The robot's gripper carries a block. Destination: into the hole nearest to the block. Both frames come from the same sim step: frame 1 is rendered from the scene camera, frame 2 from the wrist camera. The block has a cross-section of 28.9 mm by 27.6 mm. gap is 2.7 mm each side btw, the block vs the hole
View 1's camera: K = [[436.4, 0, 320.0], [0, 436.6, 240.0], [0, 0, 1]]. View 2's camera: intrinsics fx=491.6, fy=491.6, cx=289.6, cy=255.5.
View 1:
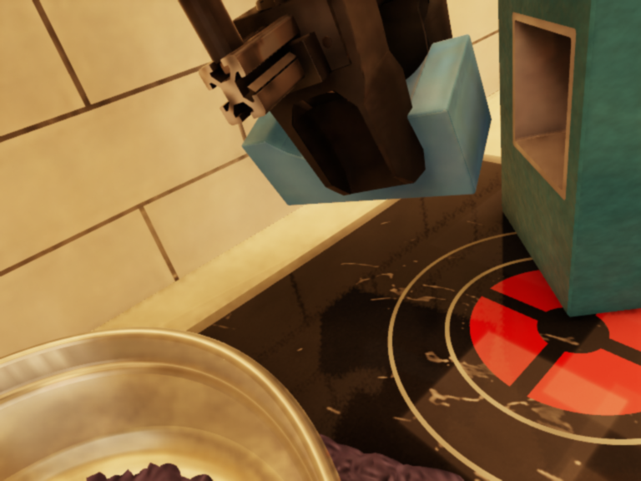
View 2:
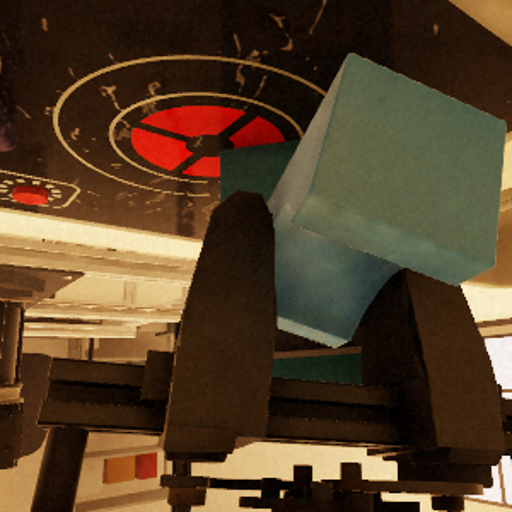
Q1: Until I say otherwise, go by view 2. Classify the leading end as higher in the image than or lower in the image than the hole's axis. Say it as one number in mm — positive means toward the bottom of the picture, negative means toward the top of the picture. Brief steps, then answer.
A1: Leading end at [296, 281], hole at [304, 292]
Gap along the axis ≈ 15.3 mm
Pushed straight in, it lands at [303, 291]
Its miss has a component of 1.1 px toward the top of the picture
Scale that way ≈ 3.41 px/mm
Offset = 1.1 / 3.41 = 0.3 mm
Answer: -0.3
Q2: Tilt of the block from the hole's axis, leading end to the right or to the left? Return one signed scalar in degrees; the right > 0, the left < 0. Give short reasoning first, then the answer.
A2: Leading end at [296, 281]
50 mm back along its center line: [383, 191]
If it were straight, that would be at [252, 224]
The difference has a component of 128.6 px to the right
At about 6.0 px/mm, that's 128.6 / 6.0 = 21.4 mm
Its rear end leans asin(21.4 / 50) = 25° that way, so its leading end points to the left
Answer: -25
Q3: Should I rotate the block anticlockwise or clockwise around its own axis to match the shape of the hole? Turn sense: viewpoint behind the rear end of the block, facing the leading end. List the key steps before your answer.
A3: Across its leading end, its midline runs from [244, 262] to [346, 299]
Matched to the hole, that would run from [241, 280] to [347, 282]
So it's rolled about 19° clockwise
Answer: Anticlockwise
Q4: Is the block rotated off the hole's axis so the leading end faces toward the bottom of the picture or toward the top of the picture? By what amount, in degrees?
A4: 8° down
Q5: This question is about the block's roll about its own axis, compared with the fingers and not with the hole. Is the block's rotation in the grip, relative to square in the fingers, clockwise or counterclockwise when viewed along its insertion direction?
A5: Clockwise
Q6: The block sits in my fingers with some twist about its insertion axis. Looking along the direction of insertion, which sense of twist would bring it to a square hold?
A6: Counterclockwise
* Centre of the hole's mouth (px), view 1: [537, 100]
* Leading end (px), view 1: [472, 115]
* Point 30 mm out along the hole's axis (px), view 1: [413, 125]
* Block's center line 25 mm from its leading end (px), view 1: [382, 129]
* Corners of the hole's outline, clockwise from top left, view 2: [244, 243], [358, 231], [370, 345], [249, 354]
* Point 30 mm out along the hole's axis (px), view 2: [288, 270]
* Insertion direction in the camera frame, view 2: [0.16, 0.24, 0.96]
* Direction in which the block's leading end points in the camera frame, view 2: [-0.28, 0.35, 0.89]
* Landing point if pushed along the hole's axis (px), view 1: [537, 102]
